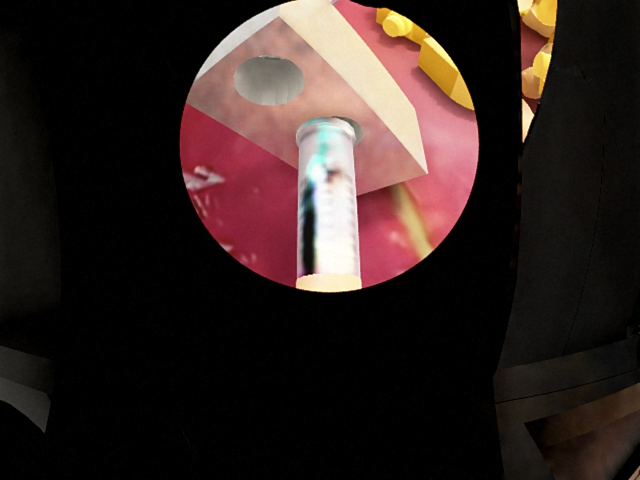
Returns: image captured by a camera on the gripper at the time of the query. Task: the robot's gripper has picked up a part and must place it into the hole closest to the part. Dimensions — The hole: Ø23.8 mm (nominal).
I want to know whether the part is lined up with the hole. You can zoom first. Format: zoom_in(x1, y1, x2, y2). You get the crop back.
zoom_in(170, 80, 450, 360)
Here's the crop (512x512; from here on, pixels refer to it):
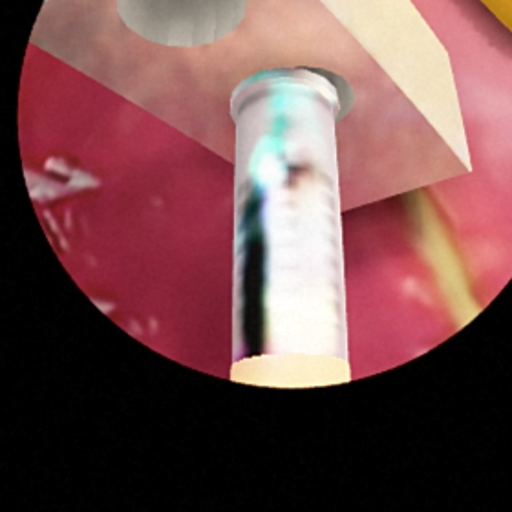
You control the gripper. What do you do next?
Move the part 3.7 mm right and 3.9 mm farther from the camera. Then slide it straight in.
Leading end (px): (284, 98)
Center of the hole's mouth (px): (301, 100)
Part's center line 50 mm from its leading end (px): (289, 323)
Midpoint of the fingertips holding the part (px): (290, 409)
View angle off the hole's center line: 53 degrees
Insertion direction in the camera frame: [-0.01, -0.94, 0.33]
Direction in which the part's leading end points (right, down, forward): [-0.01, -0.94, 0.33]
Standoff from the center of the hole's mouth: 2.3 mm
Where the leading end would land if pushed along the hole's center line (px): (284, 90)
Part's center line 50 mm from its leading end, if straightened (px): (290, 323)
